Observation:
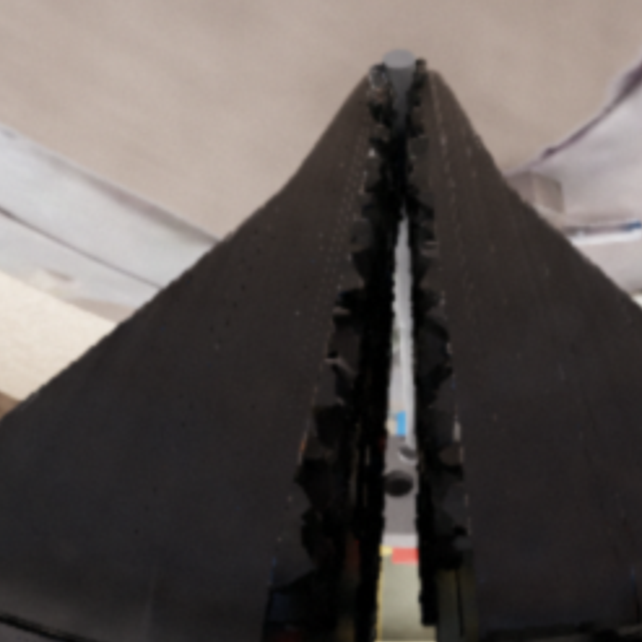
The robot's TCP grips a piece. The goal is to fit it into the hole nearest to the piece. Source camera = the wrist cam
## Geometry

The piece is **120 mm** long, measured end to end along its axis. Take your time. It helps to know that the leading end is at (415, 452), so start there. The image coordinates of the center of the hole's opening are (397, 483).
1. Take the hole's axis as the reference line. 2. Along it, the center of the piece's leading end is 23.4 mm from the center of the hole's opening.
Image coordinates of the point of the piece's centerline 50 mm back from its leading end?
(408, 356)
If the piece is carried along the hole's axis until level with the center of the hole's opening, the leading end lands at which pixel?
(417, 474)
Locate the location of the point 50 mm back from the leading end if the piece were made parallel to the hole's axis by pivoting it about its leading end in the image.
(407, 382)
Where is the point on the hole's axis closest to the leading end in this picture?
(392, 463)
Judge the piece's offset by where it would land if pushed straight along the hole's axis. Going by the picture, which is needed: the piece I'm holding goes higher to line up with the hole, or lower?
lower
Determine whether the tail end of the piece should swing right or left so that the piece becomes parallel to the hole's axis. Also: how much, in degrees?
0°
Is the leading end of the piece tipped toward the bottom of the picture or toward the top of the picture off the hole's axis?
Down
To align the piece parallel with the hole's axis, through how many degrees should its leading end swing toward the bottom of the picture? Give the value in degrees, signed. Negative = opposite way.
-7
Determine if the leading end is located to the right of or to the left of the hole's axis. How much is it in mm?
Right, 5.4 mm
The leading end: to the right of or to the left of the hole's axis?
Right
